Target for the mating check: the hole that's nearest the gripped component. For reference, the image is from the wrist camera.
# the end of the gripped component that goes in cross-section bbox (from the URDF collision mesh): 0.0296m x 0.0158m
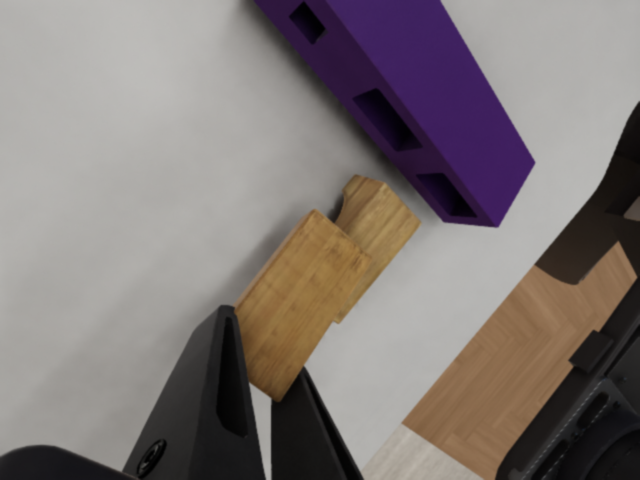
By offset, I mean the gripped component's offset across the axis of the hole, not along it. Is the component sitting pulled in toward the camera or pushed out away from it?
Pushed out away from the camera, 7.0 mm.
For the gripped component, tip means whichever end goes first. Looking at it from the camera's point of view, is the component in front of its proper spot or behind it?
behind
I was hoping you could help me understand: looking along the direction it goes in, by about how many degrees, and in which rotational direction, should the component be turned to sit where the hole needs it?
16° clockwise
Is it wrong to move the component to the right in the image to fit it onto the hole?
Yes
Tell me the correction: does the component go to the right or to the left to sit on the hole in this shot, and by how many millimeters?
To the left, 9.2 millimeters
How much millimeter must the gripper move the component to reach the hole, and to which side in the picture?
9.2 mm to the left
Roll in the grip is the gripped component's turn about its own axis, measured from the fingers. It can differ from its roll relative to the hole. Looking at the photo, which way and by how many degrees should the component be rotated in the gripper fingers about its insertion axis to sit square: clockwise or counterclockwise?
clockwise, 16°
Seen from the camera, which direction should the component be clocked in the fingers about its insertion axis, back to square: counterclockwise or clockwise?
clockwise
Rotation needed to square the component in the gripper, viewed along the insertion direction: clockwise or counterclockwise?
Clockwise
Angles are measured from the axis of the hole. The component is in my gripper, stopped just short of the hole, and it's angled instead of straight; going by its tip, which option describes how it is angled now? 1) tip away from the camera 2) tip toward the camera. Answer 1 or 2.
1
